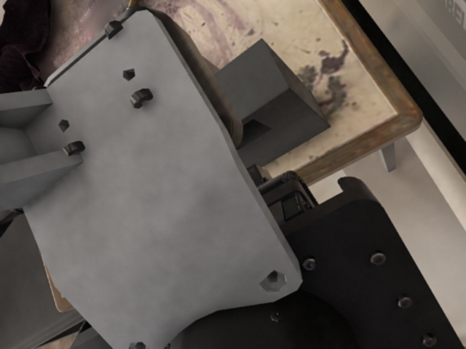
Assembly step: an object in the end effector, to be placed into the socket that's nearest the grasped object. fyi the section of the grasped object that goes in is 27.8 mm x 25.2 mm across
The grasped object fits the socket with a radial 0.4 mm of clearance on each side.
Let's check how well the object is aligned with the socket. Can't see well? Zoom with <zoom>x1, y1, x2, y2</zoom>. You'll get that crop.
<zoom>150, 70, 320, 240</zoom>
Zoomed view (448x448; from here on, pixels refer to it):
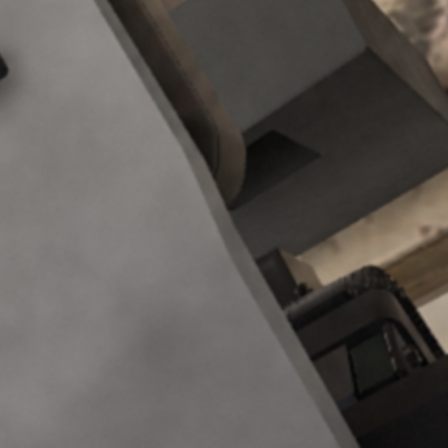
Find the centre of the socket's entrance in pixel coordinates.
(251, 173)
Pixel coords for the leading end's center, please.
(246, 283)
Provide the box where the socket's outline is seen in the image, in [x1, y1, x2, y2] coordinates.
[174, 129, 322, 211]
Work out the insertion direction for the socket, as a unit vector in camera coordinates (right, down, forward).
[-0.40, -0.88, 0.27]
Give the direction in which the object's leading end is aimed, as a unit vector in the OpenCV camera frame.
[-0.40, -0.87, 0.27]
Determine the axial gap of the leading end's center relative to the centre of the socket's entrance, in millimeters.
23 mm
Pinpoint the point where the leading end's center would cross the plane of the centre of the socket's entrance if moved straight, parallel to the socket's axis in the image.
(205, 195)
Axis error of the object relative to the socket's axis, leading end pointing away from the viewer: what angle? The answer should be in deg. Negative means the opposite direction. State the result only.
0
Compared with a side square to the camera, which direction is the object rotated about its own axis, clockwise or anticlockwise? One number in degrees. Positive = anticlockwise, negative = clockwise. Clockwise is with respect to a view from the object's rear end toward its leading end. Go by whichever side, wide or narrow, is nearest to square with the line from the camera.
+14
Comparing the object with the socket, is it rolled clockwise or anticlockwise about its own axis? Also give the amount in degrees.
clockwise, 8 degrees
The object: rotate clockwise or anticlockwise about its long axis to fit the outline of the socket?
anticlockwise
